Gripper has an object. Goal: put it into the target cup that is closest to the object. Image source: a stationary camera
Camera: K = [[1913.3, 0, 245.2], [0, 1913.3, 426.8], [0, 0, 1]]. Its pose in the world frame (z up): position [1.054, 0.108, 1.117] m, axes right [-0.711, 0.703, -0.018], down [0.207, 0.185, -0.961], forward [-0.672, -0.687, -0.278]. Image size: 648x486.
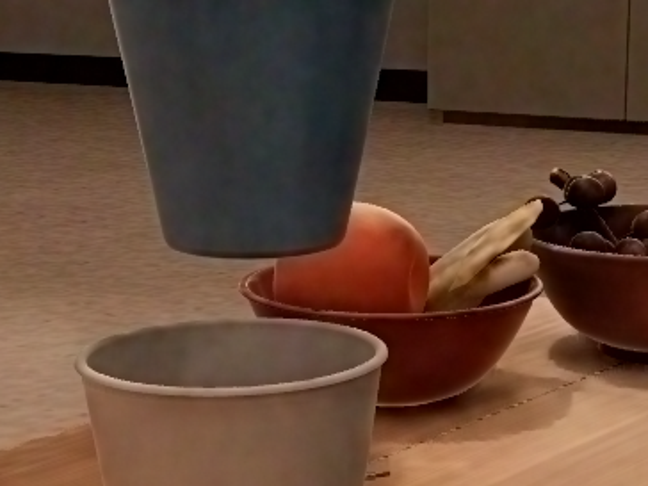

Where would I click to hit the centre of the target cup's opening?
(231, 352)
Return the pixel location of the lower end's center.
(254, 244)
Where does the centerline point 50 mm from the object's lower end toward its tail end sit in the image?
(252, 67)
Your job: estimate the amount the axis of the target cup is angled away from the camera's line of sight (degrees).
76°
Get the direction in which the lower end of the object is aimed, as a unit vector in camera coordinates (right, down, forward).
[0.02, 0.96, 0.27]
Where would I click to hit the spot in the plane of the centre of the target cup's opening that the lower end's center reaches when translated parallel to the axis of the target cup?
(256, 361)
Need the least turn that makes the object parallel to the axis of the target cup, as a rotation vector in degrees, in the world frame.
[0, 0, 0]
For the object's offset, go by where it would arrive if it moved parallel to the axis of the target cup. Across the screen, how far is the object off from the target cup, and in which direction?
7 mm to the right
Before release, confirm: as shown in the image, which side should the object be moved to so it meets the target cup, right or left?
Left
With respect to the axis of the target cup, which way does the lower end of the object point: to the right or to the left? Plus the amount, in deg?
0°
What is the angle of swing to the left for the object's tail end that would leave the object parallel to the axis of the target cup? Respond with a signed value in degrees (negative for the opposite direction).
0
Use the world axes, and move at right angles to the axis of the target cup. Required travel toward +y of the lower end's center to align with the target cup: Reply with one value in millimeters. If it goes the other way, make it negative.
-14
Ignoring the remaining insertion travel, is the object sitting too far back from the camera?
No.
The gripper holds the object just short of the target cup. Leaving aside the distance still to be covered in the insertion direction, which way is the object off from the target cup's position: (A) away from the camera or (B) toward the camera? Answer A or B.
B
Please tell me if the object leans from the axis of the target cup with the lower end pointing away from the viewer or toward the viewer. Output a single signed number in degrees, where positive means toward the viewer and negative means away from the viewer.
1
